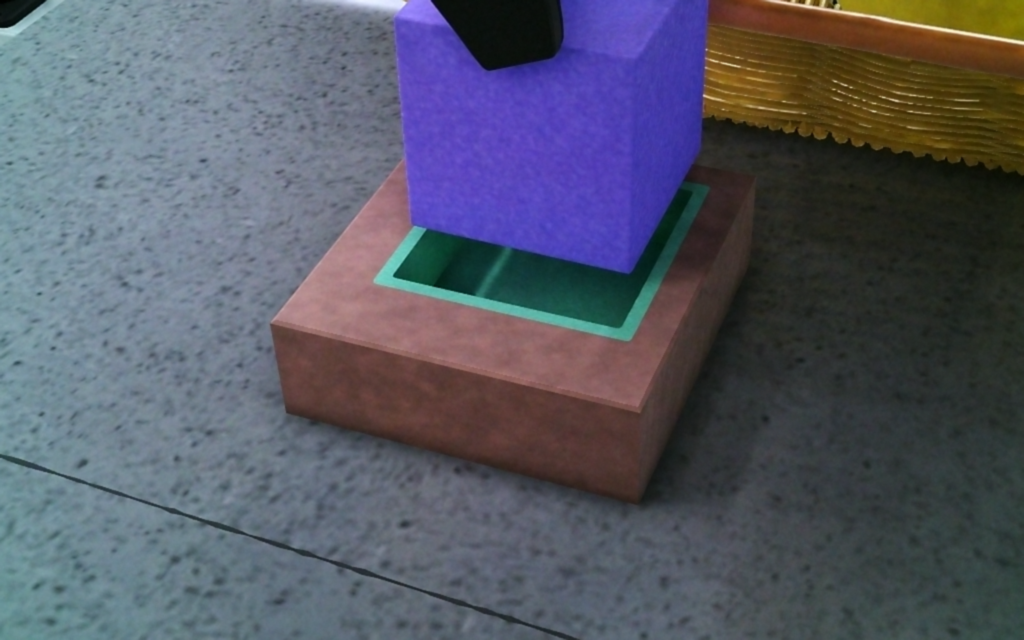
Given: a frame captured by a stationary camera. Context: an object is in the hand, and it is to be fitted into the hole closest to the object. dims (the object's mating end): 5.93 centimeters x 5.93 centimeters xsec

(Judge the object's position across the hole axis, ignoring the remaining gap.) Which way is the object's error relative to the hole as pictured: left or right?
Right
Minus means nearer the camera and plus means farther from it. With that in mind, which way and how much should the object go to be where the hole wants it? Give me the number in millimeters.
-15.2 mm
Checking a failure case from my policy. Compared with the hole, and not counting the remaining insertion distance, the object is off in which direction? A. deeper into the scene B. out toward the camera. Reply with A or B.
A
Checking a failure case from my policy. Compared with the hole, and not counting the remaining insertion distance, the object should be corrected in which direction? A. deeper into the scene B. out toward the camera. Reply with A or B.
B
